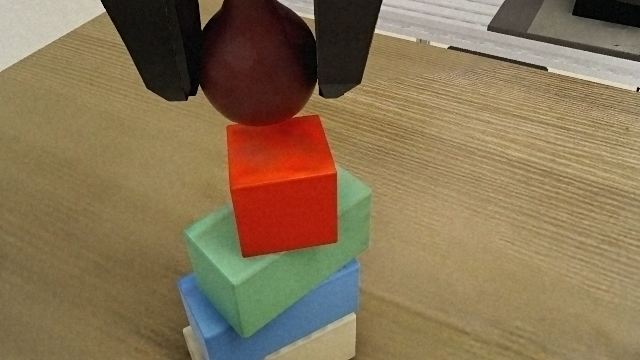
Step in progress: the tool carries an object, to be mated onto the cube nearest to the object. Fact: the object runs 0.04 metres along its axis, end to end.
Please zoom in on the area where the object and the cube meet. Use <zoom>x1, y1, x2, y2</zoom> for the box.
<zoom>120, 0, 470, 350</zoom>
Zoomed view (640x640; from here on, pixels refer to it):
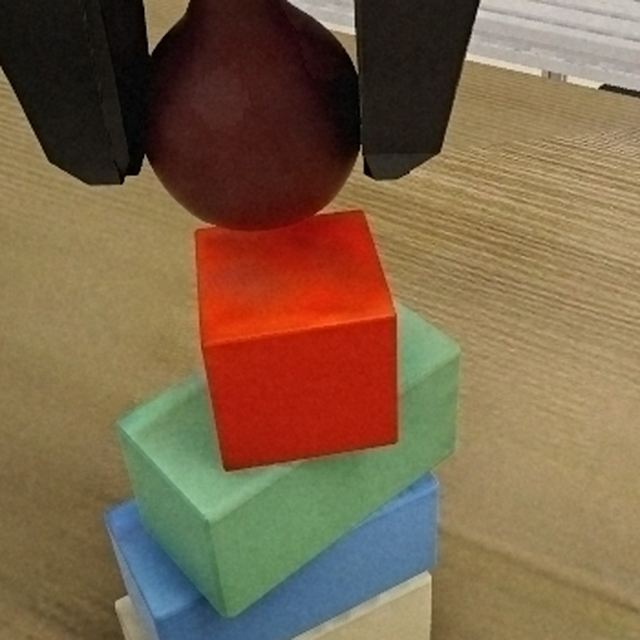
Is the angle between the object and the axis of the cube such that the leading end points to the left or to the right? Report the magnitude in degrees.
1° right
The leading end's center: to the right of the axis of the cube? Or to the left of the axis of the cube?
left
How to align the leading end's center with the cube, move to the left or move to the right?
right
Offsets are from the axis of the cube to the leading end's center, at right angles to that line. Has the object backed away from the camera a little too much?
Yes
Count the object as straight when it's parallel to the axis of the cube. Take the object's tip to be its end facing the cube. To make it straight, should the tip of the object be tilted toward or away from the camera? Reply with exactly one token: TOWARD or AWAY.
TOWARD
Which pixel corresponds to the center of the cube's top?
(287, 269)
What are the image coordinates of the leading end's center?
(258, 162)
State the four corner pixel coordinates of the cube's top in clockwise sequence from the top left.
(187, 228), (362, 204), (399, 314), (200, 344)
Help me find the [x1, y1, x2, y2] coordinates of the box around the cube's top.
[187, 204, 399, 344]
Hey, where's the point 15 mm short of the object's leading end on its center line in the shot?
(247, 85)
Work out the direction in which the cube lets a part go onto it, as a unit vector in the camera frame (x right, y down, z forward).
[0.03, 0.74, 0.67]
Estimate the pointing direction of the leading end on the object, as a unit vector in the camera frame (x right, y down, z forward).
[0.02, 0.59, 0.81]
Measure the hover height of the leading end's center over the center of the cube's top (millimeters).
15
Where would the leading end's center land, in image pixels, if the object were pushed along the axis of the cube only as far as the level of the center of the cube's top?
(267, 243)
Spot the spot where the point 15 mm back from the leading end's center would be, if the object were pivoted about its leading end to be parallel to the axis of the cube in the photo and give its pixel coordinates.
(248, 72)
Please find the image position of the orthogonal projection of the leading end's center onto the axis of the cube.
(279, 186)
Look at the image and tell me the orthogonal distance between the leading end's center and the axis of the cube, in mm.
8
